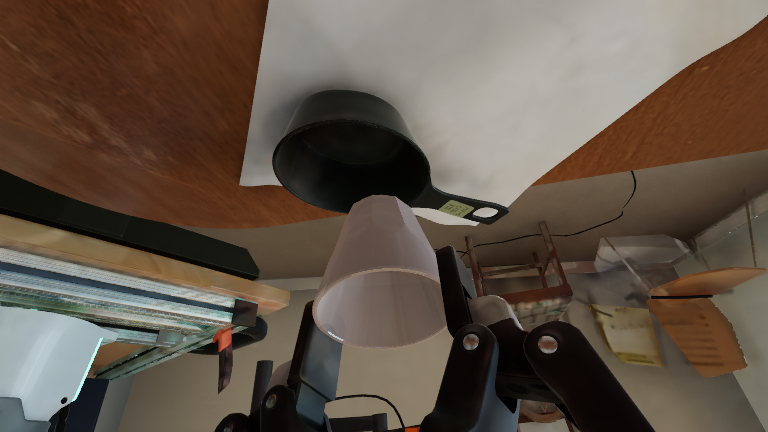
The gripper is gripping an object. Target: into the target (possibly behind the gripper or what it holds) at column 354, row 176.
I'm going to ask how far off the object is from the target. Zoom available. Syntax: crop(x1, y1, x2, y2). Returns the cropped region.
crop(280, 60, 620, 400)
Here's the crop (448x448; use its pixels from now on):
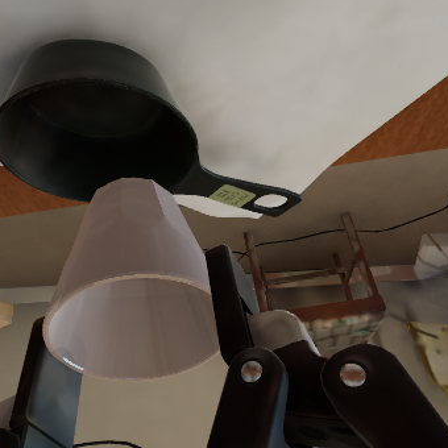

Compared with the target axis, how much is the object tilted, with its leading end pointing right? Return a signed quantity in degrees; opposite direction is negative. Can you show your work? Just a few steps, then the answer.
Leading end at (131, 210)
50 mm back along its center line: (138, 315)
If it were straight, that would be at (138, 334)
The difference has a component of 0.9 px left
At about 3.02 px/mm, that's 0.9 / 3.02 = 0.3 mm
Its rear end leans asin(0.3 / 50) = 0° that way
Final answer: 0

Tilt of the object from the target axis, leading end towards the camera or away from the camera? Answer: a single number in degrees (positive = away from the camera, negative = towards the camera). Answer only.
16
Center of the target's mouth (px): (98, 153)
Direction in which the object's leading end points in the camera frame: [-0.05, -0.66, 0.75]
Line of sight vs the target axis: 51°
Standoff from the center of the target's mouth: 30.7 mm
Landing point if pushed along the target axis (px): (128, 150)
